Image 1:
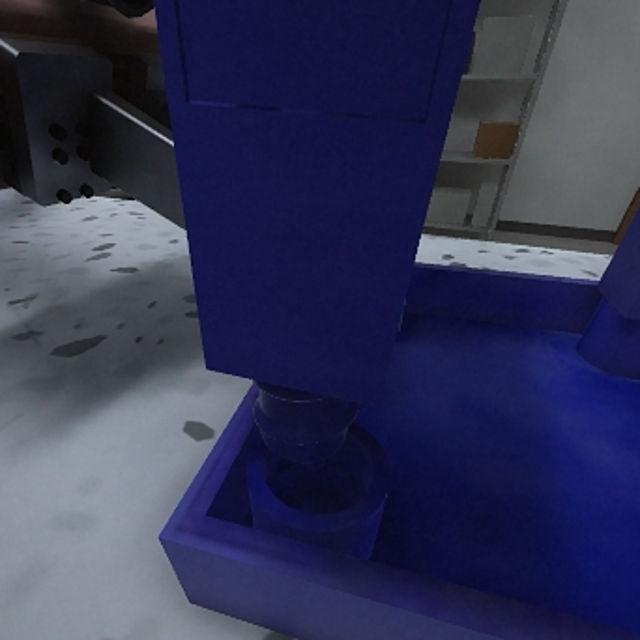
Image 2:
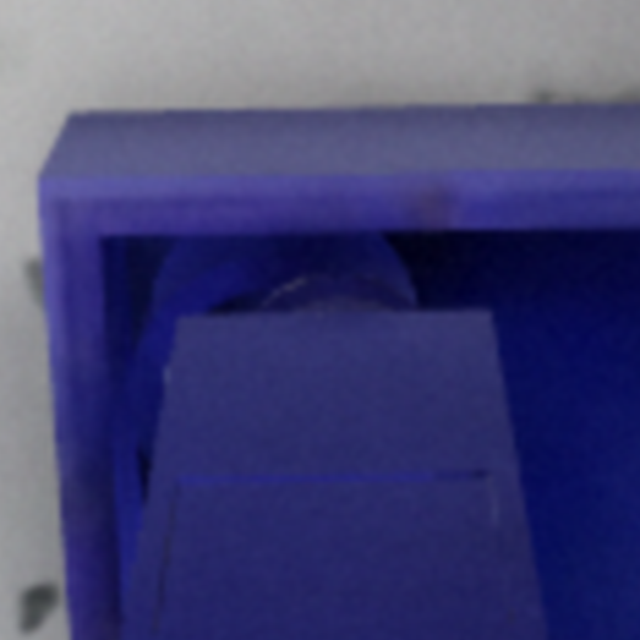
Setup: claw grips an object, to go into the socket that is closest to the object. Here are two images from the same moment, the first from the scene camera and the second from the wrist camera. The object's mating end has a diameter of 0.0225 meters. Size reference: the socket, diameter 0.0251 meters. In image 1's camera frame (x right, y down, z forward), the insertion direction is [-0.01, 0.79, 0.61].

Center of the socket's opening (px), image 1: [318, 463]
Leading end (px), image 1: [303, 430]
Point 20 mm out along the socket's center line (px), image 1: [321, 398]
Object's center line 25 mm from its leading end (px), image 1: [310, 343]
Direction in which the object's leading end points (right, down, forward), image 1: [-0.06, 0.79, 0.62]
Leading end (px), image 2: [338, 358]
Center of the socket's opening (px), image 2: [276, 398]
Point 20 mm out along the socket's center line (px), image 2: [270, 465]
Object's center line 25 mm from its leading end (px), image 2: [338, 453]
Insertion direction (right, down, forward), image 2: [0.01, -0.40, 0.92]
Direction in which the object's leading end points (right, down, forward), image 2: [0.01, -0.44, 0.90]
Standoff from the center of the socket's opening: 2.4 mm
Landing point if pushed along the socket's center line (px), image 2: [338, 351]
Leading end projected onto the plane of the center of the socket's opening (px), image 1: [303, 437]
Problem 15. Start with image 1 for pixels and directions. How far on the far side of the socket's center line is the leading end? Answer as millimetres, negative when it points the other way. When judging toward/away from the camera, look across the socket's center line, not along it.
8.0
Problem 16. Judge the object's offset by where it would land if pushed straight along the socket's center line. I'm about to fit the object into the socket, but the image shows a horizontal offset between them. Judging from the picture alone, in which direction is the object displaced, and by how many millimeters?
Left, 3.6 mm.
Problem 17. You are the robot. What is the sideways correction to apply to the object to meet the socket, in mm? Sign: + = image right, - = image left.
+3.6 mm
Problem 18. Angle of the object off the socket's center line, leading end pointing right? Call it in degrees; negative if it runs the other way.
-3
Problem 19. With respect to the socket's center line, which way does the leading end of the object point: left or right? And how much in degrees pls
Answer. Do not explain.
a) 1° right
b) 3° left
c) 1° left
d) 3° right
b
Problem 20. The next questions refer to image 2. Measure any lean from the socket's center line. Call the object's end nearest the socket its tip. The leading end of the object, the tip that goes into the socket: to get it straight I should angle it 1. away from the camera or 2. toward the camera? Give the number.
1
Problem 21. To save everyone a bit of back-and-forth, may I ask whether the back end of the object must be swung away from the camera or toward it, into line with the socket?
Toward
